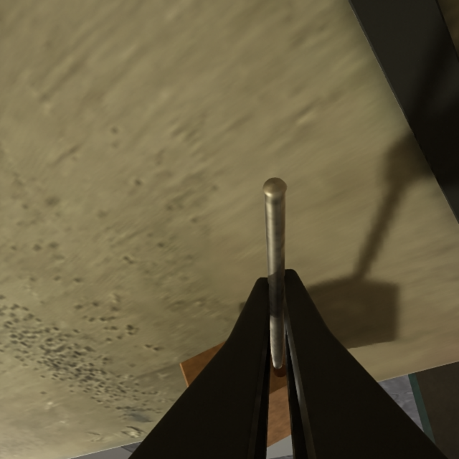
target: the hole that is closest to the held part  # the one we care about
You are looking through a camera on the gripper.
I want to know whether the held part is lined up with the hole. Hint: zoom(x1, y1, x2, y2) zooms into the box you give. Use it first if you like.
zoom(220, 310, 320, 410)
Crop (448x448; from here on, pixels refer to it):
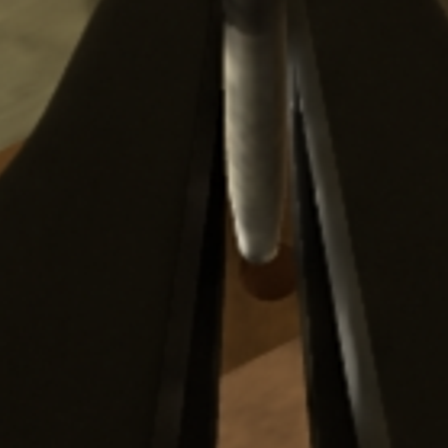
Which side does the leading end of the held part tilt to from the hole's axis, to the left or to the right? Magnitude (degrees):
Left, 6 degrees
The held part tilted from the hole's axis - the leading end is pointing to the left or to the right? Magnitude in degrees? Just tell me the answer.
Left, 6 degrees
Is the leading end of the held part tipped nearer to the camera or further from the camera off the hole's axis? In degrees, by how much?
Further, 11 degrees
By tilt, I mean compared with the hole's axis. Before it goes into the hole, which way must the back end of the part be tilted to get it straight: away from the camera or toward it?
The back end must be tilted 11° away from the camera.
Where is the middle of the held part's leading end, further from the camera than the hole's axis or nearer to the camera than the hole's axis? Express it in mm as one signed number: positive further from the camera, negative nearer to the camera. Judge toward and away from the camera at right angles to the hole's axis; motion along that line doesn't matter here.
0.2
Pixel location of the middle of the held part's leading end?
(258, 245)
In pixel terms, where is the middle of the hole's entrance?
(270, 271)
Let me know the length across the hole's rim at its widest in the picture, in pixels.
67 px
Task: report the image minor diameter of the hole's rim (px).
59 px
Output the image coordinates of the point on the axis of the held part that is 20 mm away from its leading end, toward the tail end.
(256, 143)
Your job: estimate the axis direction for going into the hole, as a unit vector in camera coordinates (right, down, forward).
[0.24, 0.75, 0.62]
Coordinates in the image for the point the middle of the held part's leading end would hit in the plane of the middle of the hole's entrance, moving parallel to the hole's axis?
(266, 270)
